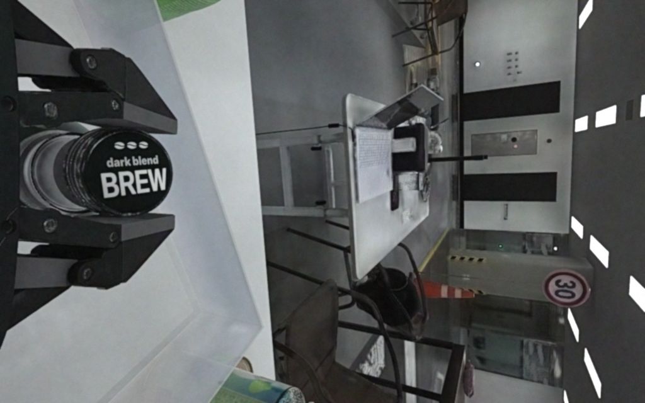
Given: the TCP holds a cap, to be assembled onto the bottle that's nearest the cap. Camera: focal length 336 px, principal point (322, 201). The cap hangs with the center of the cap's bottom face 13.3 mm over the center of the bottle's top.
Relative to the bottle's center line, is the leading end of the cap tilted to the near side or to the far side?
far side
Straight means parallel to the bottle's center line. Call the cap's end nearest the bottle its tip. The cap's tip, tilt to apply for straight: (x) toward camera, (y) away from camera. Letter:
x
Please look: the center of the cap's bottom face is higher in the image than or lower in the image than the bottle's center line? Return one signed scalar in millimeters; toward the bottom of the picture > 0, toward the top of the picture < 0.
0.0
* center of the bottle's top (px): (95, 172)
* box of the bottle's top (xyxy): [53, 135, 130, 208]
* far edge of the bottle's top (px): (130, 170)
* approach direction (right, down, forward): [-0.89, -0.01, 0.46]
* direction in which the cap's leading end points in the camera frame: [-0.82, -0.07, 0.56]
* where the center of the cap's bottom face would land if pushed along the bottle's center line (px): (95, 172)
